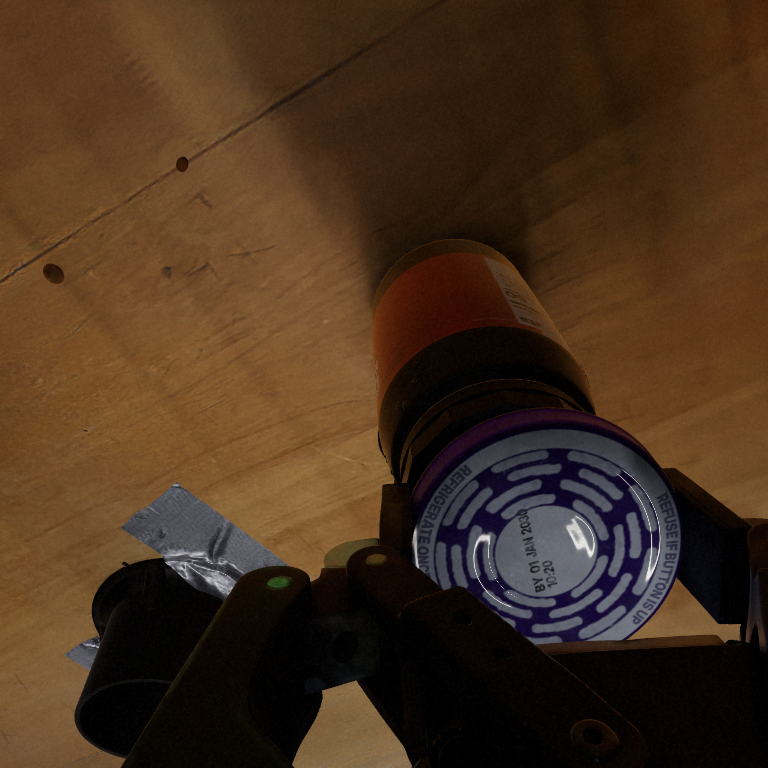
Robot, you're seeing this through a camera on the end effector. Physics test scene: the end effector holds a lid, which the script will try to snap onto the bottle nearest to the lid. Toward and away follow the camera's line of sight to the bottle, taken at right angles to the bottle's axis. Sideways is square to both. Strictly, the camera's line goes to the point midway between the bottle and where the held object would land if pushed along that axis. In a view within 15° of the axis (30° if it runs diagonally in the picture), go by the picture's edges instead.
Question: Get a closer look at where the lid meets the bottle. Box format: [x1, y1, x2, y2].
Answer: [270, 290, 710, 730]
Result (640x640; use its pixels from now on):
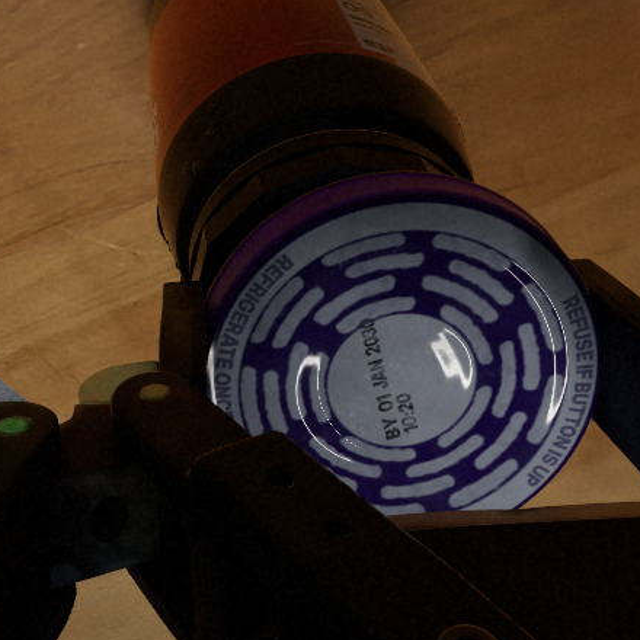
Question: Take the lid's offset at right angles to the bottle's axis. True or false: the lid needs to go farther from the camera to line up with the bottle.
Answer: True
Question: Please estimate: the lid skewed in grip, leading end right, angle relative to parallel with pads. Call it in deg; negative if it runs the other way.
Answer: -0.5
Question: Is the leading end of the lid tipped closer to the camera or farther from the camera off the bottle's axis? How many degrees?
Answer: farther, 14.3°
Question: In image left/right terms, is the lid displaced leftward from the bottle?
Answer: No
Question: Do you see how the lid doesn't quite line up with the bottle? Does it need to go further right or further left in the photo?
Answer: It needs to go further left.
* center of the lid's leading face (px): [388, 355]
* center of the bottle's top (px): [346, 294]
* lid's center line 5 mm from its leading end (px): [396, 370]
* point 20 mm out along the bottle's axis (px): [371, 369]
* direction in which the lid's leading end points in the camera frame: [-0.01, -0.27, 0.96]
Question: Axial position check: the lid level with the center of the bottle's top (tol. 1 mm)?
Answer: no
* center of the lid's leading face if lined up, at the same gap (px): [374, 378]
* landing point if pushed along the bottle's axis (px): [358, 273]
